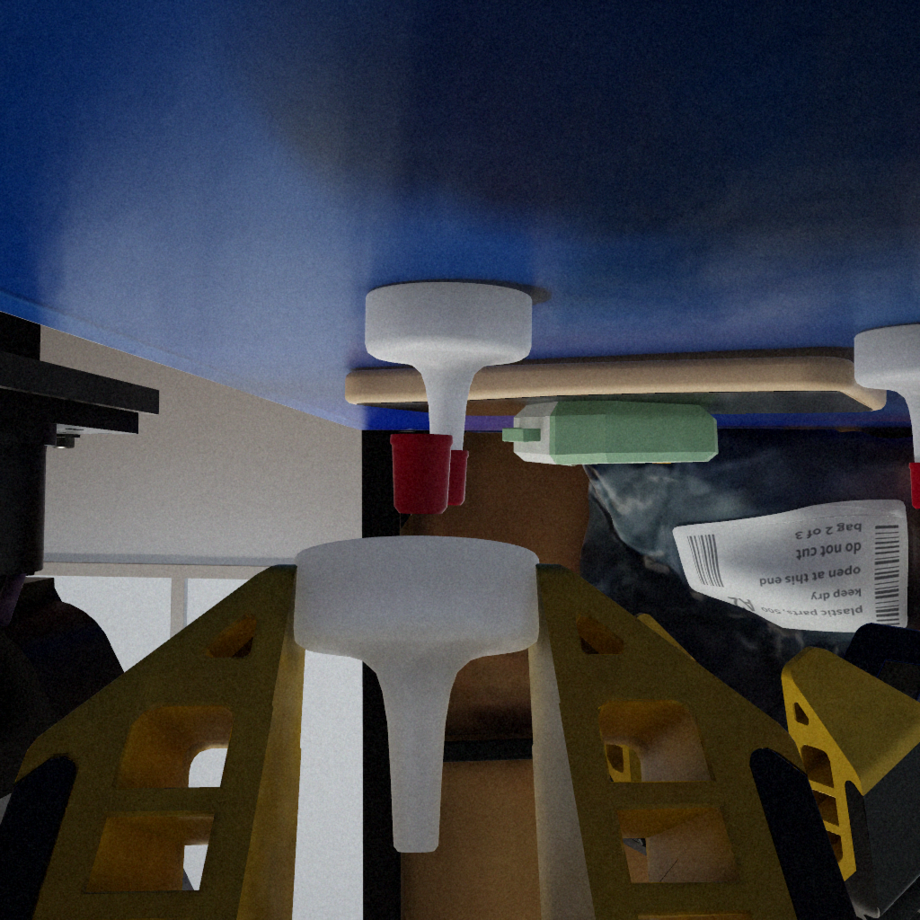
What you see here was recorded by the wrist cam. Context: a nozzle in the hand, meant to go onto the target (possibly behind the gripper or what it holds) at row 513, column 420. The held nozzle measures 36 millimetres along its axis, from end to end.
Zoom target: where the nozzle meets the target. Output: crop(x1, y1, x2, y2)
crop(170, 450, 570, 850)
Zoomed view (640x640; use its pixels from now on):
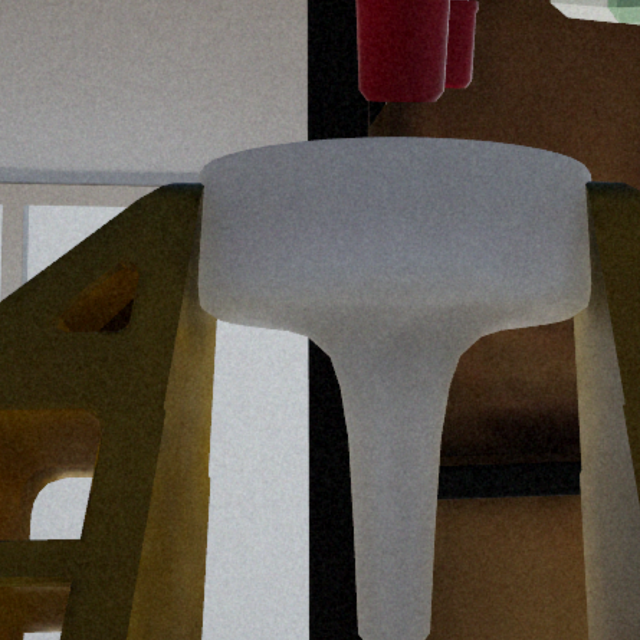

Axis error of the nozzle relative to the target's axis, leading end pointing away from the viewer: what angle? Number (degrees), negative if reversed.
15

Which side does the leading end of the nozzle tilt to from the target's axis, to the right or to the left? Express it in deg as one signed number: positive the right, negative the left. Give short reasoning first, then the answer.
Leading end at (395, 176)
30 mm back along its center line: (394, 558)
If it were straight, that would be at (390, 542)
The difference has a component of 4.6 px to the right
At about 12.54 px/mm, that's 4.6 / 12.54 = 0.4 mm
Its tail end leans asin(0.4 / 30) = 1° that way, so its leading end points to the left
=> -1

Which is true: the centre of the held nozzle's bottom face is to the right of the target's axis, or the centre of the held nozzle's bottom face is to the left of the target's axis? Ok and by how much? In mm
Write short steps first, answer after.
Leading end at (395, 176), target at (401, 101)
Gap along the axis ≈ 6.2 mm
Pushed straight on, it lands at (396, 101)
Its miss has a component of 4.7 px to the left
Scale that way ≈ 12.01 px/mm
Offset = 4.7 / 12.01 = 0.4 mm
=> Left, 0.4 mm

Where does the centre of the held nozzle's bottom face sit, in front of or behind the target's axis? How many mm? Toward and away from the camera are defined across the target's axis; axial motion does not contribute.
Unclear from this view: probably between 18.0 mm in front and 0.0 mm. I'd look again from closer, or from another side.
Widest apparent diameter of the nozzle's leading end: 390 px
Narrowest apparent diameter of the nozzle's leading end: 72 px
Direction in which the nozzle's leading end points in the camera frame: [-0.01, -0.96, 0.28]
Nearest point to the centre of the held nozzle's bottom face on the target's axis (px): (400, 174)
